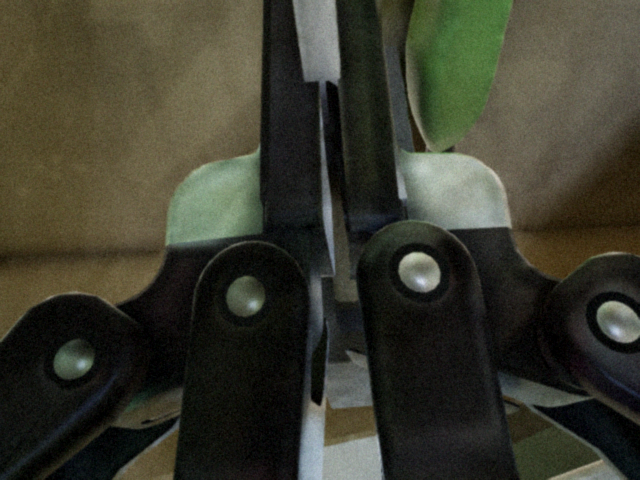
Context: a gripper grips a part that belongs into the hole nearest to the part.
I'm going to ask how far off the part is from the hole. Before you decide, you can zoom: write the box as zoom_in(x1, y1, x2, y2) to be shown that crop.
zoom_in(240, 230, 400, 390)
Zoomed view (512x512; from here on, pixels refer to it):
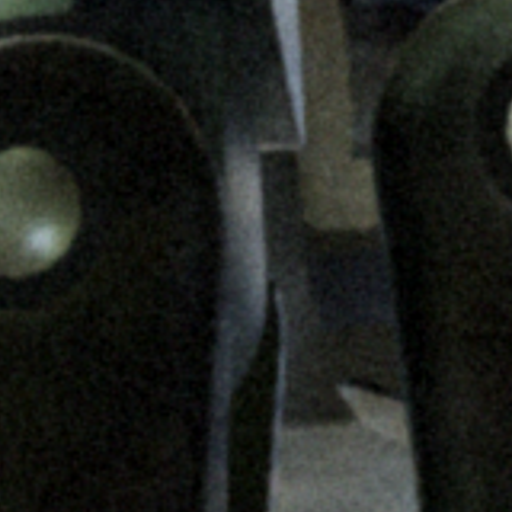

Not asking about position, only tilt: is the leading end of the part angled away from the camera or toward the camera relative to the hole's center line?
toward

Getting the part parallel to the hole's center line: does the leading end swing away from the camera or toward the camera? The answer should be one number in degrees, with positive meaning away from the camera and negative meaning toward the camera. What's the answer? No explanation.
7

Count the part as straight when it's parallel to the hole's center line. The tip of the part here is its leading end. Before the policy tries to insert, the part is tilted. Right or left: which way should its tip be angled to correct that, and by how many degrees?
Right, 2 degrees

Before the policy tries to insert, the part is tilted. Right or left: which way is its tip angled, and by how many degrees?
Left, 2 degrees

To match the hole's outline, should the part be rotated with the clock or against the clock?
against

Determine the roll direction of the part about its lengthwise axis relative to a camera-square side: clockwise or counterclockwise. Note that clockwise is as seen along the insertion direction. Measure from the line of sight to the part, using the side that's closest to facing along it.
clockwise

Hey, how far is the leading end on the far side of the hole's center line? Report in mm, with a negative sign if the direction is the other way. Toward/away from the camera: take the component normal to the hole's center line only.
3.5

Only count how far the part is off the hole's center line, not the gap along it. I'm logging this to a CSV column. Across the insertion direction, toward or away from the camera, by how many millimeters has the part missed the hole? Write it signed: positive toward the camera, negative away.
-3.5

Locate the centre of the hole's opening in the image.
(365, 287)

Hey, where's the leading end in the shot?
(343, 220)

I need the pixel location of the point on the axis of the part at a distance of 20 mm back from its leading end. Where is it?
(323, 34)

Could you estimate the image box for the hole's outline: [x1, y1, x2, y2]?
[301, 244, 431, 330]

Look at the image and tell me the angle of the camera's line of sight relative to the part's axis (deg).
30°

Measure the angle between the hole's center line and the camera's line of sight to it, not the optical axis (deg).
21°

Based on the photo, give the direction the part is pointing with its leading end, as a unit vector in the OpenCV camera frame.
[0.09, 0.59, 0.80]

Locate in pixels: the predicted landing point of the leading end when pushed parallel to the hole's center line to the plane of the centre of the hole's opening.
(346, 238)

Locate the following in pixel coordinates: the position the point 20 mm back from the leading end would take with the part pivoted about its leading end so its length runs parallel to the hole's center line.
(315, 77)

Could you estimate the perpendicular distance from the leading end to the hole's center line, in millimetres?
3.5 mm
